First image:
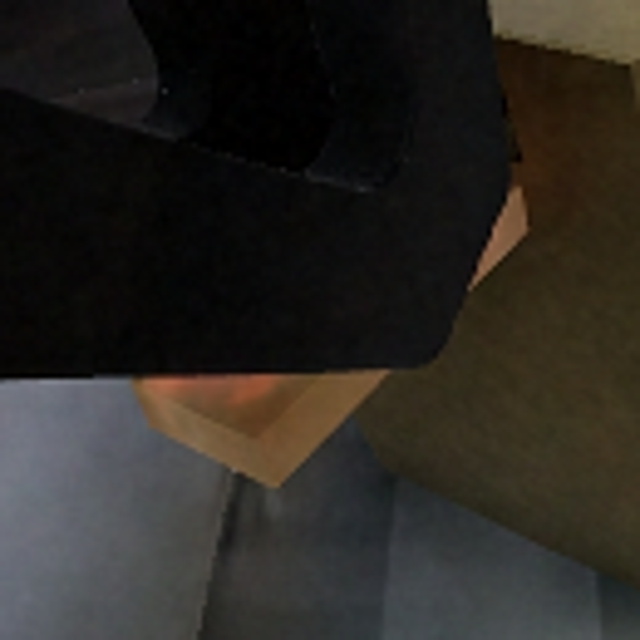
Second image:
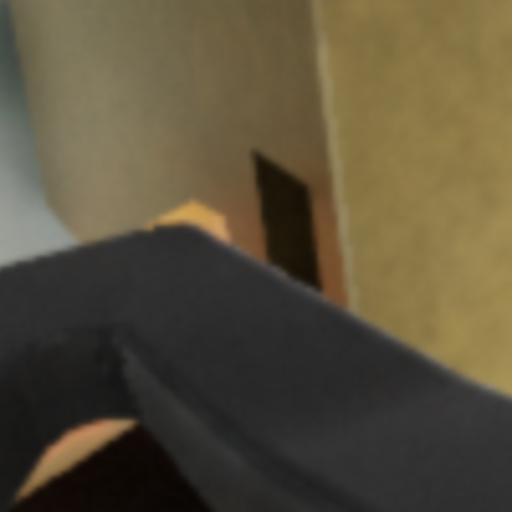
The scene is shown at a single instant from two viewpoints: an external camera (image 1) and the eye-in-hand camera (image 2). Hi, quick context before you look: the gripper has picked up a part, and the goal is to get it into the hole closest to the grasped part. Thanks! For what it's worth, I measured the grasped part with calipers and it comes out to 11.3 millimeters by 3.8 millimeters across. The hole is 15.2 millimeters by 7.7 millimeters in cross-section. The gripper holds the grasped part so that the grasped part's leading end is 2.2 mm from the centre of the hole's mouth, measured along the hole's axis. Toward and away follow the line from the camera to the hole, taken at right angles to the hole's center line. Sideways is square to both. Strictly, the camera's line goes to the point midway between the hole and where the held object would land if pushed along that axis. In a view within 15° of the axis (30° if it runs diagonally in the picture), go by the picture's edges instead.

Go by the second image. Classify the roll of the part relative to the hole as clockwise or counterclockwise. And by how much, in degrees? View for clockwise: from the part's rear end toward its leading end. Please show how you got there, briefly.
Across its leading end, its midline runs from [207, 208] to [243, 344]
Matched to the hole, that would run from [207, 208] to [244, 344]
So it's rolled about 0°
=> 0 degrees
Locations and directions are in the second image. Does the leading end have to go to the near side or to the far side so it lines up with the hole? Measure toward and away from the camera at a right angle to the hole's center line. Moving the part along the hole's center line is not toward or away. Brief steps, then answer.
The second image: leading end at [225, 277], hole at [293, 272]
The first image: leading end at [460, 195], hole at [433, 100]
Let g be the gap along the axis, d the offset away from the second image's camera, and s the offset downward in the second image
s ≈ -1.2 mm
In the second image it looks 4.6 mm out along the axis: 0.92 g + 0.38 d = 4.6
In the first image it looks 6.6 mm across the axis (down is positive): 0.99 d + 0.12 s = 6.6
Solving: g = 2.2 mm, d = 6.8 mm
=> Near side
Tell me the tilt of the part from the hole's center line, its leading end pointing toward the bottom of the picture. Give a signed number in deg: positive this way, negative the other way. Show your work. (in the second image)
Leading end at [225, 277]
10 mm back along its center line: [107, 349]
If it were straight, that would be at [95, 325]
The difference has a component of 26.9 px toward the bottom of the picture
At about 15.37 px/mm, that's 26.9 / 15.37 = 1.8 mm
Its rear end leans asin(1.8 / 10) = 10° that way, so its leading end points toward the top of the picture
=> -10
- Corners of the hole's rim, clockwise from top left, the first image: [350, 38], [499, 75], [524, 165], [378, 122]
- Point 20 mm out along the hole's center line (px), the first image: [240, 270]
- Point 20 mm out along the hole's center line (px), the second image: [5, 378]
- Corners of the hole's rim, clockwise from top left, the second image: [252, 148], [308, 185], [336, 400], [279, 348]
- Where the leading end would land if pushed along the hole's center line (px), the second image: [253, 267]
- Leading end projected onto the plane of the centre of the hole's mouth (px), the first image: [479, 177]
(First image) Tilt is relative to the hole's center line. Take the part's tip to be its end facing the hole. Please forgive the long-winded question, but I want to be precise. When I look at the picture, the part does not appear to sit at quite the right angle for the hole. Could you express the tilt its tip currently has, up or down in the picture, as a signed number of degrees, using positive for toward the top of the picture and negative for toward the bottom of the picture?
-2°
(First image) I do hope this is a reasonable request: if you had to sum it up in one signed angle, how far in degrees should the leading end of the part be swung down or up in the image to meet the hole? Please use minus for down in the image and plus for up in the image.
+2°
